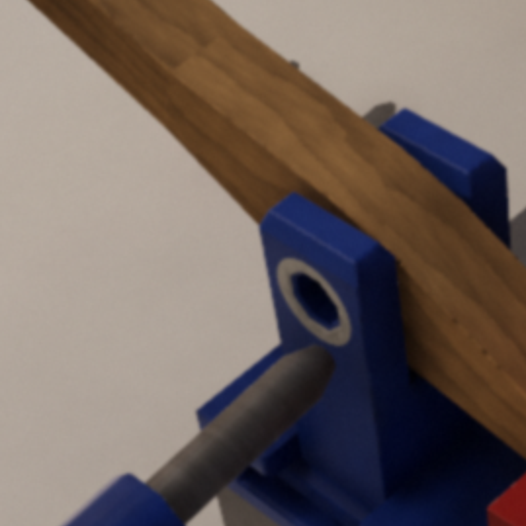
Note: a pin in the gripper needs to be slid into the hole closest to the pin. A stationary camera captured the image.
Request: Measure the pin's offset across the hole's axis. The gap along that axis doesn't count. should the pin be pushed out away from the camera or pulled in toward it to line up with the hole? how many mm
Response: pushed out away from the camera, 3 mm

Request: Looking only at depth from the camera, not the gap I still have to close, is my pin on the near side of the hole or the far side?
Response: It's on the near side.

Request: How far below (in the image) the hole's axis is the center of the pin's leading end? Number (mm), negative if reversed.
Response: 7

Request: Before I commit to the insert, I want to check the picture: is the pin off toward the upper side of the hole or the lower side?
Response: It's off toward the lower side in the picture.

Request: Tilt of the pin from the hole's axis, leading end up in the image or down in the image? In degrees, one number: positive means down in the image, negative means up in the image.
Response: -3

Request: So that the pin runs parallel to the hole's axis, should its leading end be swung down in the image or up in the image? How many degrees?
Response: 3 degrees down
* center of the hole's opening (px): [314, 301]
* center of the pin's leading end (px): [324, 356]
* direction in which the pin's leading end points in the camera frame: [0.71, -0.65, 0.29]

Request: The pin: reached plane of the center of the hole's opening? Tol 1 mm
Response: no
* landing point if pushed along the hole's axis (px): [351, 335]
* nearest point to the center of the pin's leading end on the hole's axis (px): [287, 322]
